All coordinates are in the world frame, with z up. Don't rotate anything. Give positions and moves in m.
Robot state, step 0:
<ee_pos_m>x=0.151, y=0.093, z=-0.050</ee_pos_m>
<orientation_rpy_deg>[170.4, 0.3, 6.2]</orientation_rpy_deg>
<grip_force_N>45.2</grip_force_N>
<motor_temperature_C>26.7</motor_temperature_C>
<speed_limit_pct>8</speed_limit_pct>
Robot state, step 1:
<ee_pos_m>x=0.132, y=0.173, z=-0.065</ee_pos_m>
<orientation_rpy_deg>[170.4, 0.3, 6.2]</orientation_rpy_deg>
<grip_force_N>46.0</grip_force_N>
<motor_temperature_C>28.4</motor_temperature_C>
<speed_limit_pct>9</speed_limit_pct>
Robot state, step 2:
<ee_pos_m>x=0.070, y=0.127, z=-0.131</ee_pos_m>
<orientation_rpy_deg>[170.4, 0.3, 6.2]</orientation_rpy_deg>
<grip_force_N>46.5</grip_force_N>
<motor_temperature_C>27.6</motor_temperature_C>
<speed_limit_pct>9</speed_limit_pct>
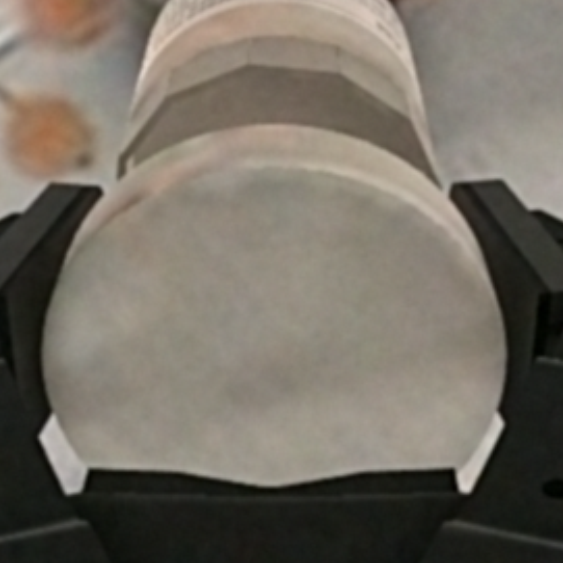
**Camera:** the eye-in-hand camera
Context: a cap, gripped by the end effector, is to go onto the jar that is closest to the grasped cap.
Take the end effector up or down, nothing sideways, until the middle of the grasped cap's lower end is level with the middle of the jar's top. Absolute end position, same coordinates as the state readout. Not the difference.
x=0.070, y=0.127, z=-0.158
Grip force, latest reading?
46.5 N
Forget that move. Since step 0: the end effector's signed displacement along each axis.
x=-0.081, y=0.034, z=-0.081
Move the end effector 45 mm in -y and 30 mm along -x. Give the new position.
x=0.040, y=0.082, z=-0.131
